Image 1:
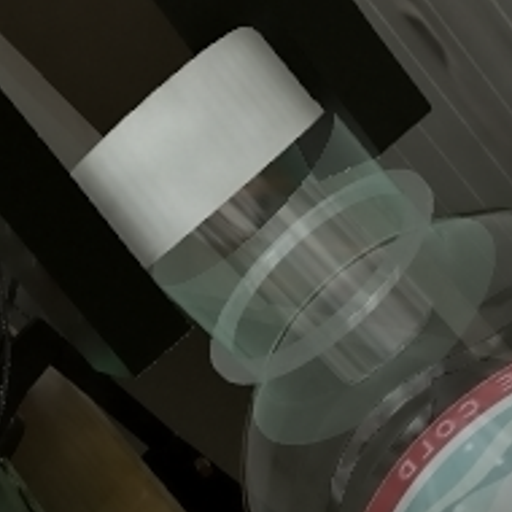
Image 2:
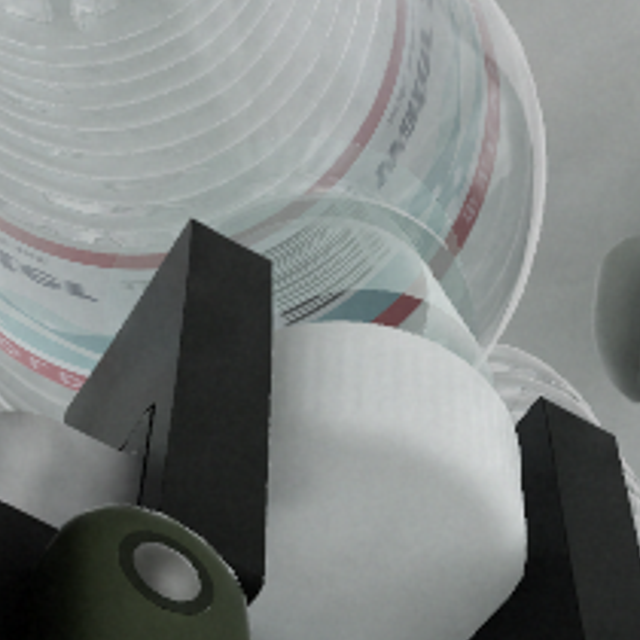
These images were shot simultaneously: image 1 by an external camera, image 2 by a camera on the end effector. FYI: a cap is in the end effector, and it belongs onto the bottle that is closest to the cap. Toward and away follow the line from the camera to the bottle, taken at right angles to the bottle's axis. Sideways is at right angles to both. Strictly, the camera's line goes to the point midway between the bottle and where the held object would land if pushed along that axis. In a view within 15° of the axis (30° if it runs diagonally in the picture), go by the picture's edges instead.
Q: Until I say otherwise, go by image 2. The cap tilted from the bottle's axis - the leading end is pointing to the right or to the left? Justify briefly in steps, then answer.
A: Leading end at (339, 467)
10 mm back along its center line: (338, 555)
If it were straight, that would be at (372, 541)
The difference has a component of 36.7 px to the left
At about 13.78 px/mm, that's 36.7 / 13.78 = 2.7 mm
Its tail end leans asin(2.7 / 10) = 16° that way, so its leading end points to the right
Answer: right

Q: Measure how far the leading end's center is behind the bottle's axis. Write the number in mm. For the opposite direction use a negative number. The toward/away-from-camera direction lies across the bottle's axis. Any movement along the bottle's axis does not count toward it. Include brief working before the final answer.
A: Image 2: leading end at (339, 467), bottle at (312, 358)
Image 1: leading end at (216, 203), bottle at (309, 269)
Let g be the gap along the axis, d the offset away from image 2's camera, and s the offset to the right in image 2
s ≈ -1.6 mm
In image 2 it looks 8.5 mm out along the axis: 0.53 g + 0.85 d + 0.01 s = 8.5
In image 1 it looks 11.4 mm out along the axis: 0.92 g + 0.13 d - 0.36 s = 11.4
Solving: g = 11.3 mm, d = 2.9 mm
Answer: 2.9

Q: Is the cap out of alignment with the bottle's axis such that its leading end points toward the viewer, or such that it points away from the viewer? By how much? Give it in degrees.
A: toward, 1°
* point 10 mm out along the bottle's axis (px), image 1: (246, 202)
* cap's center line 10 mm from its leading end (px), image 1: (152, 126)
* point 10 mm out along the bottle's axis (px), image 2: (341, 421)
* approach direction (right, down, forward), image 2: [-0.19, -0.47, 0.86]
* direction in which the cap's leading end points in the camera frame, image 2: [0.05, -0.58, 0.81]
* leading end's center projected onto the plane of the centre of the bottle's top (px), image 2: (306, 393)
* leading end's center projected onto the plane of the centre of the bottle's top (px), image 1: (287, 277)

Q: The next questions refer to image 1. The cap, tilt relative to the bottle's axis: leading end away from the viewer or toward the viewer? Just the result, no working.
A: toward

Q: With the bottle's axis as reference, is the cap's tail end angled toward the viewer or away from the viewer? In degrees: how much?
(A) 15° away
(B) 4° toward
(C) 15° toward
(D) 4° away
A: A
